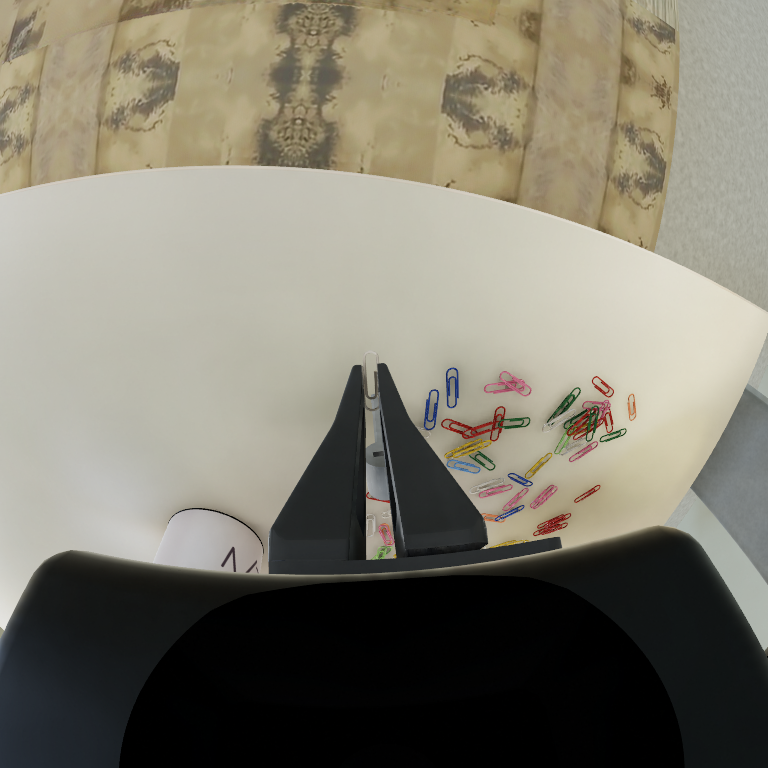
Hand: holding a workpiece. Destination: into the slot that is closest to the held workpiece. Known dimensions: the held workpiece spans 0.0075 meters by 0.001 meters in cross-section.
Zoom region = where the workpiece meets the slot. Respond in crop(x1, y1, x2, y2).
crop(300, 350, 460, 510)
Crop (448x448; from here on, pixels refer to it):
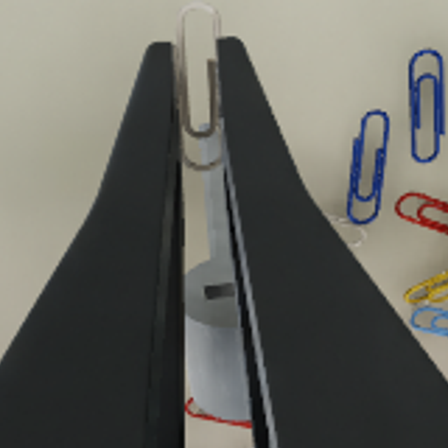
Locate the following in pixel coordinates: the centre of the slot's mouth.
(232, 289)
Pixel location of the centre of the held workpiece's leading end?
(203, 171)
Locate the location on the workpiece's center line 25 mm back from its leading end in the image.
(193, 17)
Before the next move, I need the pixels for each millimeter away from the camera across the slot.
3.9
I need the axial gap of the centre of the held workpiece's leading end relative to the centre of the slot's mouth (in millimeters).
23.2 mm
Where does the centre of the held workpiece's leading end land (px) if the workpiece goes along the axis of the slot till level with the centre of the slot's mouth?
(219, 291)
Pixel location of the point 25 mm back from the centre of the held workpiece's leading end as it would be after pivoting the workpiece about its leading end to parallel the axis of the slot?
(183, 18)
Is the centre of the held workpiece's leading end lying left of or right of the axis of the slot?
Left
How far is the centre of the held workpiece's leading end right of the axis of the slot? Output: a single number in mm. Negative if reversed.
-2.1
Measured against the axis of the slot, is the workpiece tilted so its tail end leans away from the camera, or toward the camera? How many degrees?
Away, 0.5°
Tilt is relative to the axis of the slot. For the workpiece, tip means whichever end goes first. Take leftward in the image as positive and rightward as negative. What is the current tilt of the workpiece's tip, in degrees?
3.1°
